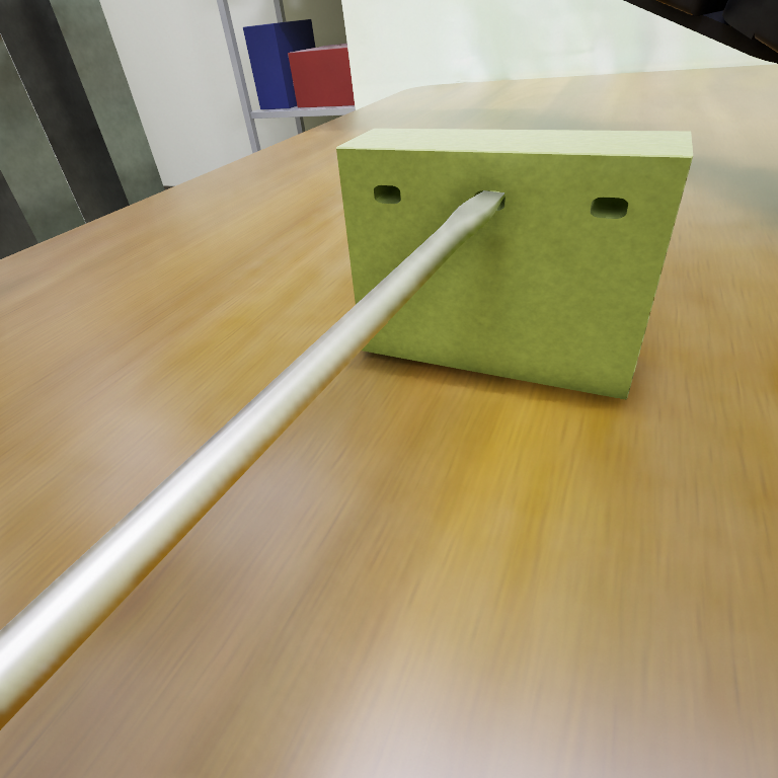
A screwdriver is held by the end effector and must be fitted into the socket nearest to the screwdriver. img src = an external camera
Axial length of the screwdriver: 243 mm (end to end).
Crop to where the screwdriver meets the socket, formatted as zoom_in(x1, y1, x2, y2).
zoom_in(440, 150, 560, 270)
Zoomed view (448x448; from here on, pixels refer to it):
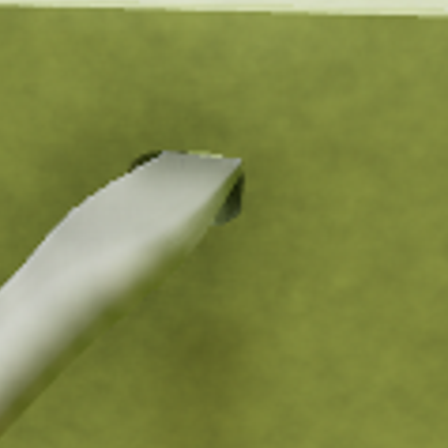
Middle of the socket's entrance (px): (184, 189)
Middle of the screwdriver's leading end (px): (203, 161)
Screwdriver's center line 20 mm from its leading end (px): (75, 287)
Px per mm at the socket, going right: 16.5
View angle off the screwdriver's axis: 24.2°
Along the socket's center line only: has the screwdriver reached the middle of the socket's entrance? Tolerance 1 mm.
No
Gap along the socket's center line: 4.6 mm
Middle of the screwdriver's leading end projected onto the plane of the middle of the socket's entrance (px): (223, 138)
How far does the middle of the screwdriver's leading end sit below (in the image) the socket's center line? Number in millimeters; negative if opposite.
-3.2
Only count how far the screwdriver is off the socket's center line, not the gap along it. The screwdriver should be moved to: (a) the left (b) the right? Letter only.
a
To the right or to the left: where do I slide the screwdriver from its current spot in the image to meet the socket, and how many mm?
To the left, 2.0 mm
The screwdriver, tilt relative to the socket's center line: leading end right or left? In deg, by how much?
Right, 3.6°
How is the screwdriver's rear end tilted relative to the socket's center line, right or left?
Left
